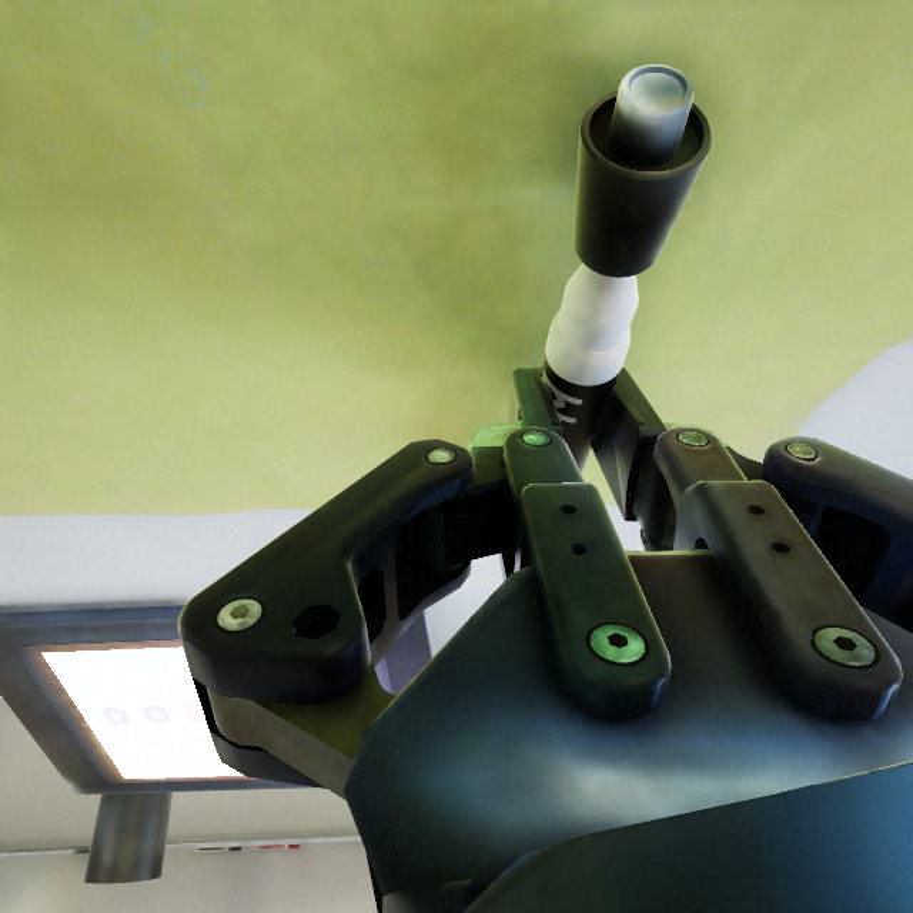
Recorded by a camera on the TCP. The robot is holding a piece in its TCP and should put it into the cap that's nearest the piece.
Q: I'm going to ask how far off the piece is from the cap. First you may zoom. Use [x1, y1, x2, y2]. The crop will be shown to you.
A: [490, 160, 780, 450]
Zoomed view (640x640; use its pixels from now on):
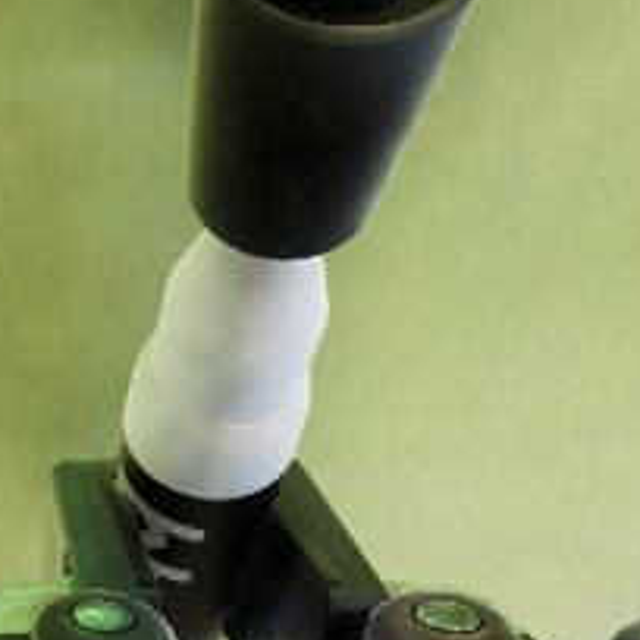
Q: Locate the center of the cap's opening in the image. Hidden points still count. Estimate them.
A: (280, 184)
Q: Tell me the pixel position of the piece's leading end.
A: (271, 218)
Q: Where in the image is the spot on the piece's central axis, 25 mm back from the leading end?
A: (215, 405)
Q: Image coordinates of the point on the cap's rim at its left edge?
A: (190, 166)
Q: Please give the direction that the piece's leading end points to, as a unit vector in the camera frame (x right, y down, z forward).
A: [0.01, -0.47, -0.88]
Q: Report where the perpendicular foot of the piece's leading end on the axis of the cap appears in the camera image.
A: (271, 216)
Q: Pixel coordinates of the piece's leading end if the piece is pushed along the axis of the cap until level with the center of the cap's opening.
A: (279, 186)
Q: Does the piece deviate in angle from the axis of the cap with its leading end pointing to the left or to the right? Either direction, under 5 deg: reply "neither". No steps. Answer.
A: neither
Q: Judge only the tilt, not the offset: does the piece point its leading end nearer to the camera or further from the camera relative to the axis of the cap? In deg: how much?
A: 3.8 deg further
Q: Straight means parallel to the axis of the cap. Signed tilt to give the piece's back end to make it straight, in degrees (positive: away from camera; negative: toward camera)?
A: +3.8°
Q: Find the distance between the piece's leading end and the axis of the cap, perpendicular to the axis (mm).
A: 0
